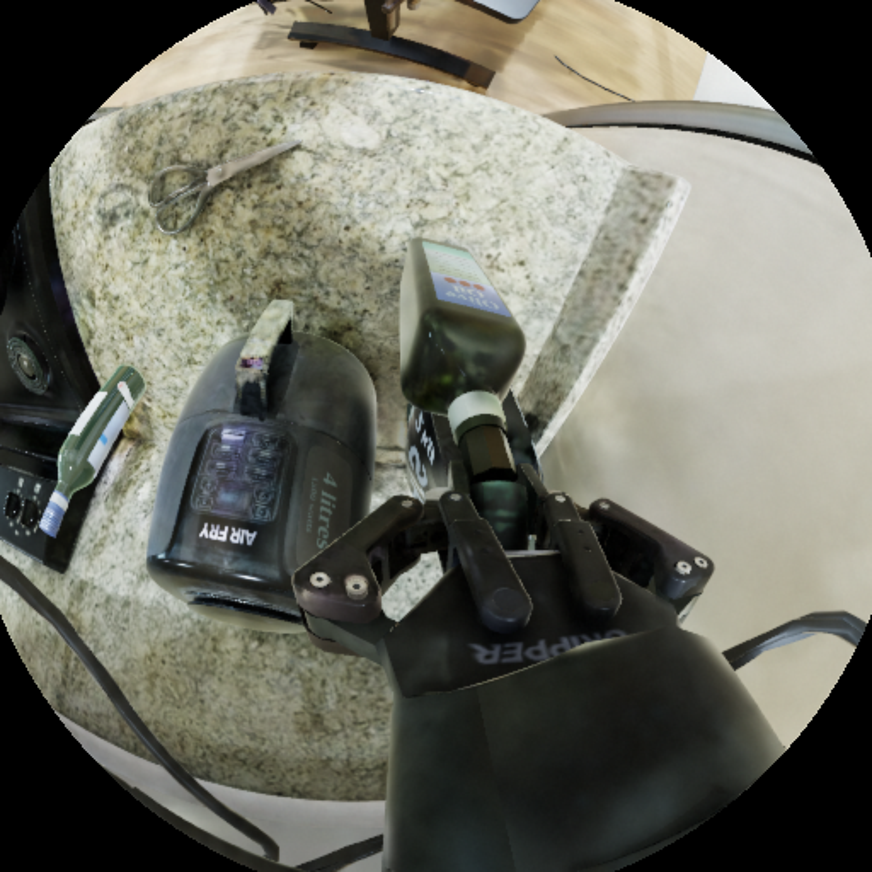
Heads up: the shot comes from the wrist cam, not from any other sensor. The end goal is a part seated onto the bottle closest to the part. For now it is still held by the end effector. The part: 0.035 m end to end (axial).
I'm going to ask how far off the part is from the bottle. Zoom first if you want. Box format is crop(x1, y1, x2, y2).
crop(410, 390, 590, 570)
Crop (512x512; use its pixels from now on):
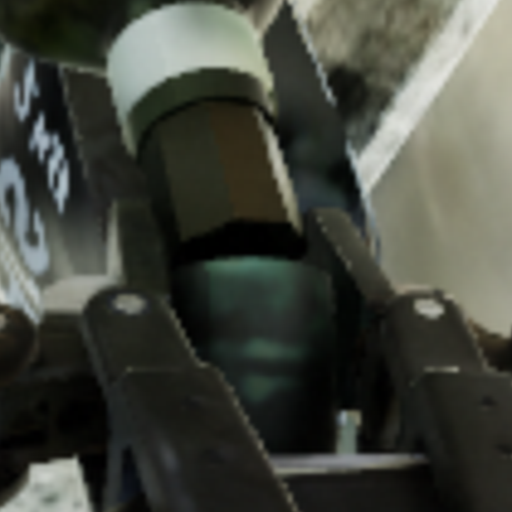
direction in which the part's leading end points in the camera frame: [0.04, -0.90, 0.44]
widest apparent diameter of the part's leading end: 182 px
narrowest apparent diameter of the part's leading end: 51 px
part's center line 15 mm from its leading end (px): (242, 372)
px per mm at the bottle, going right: 5.9

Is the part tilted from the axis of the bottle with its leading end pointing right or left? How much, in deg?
12° right
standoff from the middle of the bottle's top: 5 mm
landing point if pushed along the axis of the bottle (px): (235, 262)
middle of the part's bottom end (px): (240, 285)
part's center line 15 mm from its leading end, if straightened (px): (259, 363)
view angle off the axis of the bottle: 58°
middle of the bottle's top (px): (236, 261)

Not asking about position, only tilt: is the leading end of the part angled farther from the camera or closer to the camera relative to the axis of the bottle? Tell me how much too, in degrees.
14° closer

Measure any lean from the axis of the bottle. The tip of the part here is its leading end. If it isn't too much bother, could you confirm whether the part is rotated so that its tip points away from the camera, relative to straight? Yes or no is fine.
No
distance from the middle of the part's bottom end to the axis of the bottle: 0 mm
